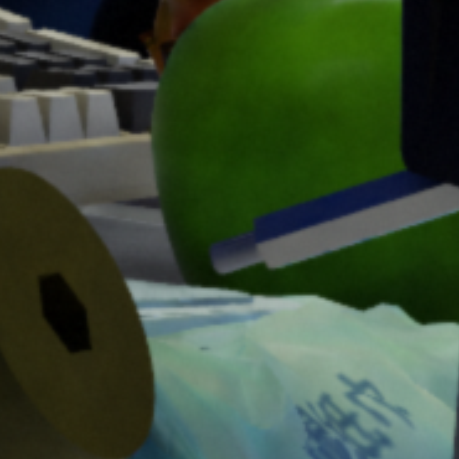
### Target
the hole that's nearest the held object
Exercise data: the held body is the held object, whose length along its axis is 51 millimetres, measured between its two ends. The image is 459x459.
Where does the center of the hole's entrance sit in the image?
(64, 312)

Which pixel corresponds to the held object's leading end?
(215, 259)

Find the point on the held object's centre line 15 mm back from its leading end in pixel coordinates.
(366, 211)

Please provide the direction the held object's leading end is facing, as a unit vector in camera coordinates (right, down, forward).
[-0.93, 0.29, 0.22]

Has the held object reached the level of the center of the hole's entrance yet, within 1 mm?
no

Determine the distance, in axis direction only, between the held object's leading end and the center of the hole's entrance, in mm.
14.3 mm

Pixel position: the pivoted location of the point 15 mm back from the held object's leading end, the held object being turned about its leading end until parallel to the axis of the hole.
(356, 195)

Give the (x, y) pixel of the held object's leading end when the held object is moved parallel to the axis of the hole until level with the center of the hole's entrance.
(83, 319)

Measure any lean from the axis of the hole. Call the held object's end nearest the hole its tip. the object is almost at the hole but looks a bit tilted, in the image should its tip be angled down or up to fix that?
its tip should be angled down.

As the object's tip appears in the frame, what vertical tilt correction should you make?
Tip tilted down

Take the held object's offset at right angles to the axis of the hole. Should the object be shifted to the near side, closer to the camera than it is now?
Yes

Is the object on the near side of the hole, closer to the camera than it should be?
No

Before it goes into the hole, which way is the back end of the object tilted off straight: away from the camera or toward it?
The back end is tilted 4° away from the camera.

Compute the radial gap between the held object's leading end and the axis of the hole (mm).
3.2 mm
